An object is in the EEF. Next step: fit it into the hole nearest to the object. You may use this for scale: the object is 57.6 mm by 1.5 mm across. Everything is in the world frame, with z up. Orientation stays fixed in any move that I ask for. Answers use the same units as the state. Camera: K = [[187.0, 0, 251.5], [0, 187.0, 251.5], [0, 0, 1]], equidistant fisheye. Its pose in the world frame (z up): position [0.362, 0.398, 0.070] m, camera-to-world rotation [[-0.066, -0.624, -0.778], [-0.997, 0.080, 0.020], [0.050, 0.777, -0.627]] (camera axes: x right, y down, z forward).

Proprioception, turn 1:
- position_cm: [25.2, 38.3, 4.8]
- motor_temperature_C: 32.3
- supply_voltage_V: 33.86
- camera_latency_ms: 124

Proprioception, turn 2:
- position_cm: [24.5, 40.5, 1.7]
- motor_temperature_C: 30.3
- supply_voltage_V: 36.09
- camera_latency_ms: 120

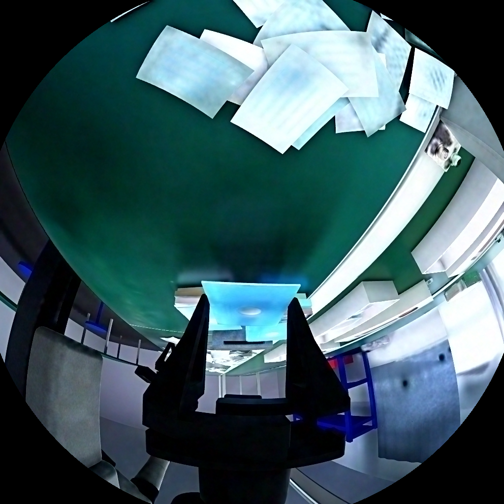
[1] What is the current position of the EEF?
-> [24.5, 40.5, 1.7]

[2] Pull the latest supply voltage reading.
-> 36.09 V

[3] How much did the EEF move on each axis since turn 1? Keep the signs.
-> [-0.7, 2.2, -3.1]
